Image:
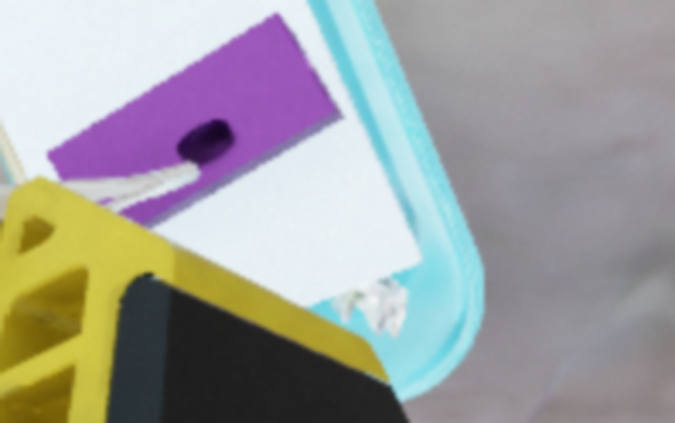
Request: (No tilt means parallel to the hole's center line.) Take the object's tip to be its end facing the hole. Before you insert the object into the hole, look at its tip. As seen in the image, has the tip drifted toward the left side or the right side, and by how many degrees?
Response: The right side, 18 degrees
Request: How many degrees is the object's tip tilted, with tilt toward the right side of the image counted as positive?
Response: 18°
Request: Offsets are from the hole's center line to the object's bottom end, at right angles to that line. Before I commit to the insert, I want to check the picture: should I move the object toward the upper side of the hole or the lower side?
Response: Move it toward the upper side in the picture.
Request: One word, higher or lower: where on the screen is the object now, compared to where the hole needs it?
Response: lower
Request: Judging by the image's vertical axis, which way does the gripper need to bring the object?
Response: Up
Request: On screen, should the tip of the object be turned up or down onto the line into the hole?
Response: down
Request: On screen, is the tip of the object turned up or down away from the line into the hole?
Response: up
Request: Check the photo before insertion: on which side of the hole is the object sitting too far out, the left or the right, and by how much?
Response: The right, 1.5 mm
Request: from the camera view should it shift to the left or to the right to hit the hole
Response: to the left
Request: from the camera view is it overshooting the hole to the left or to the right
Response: to the right
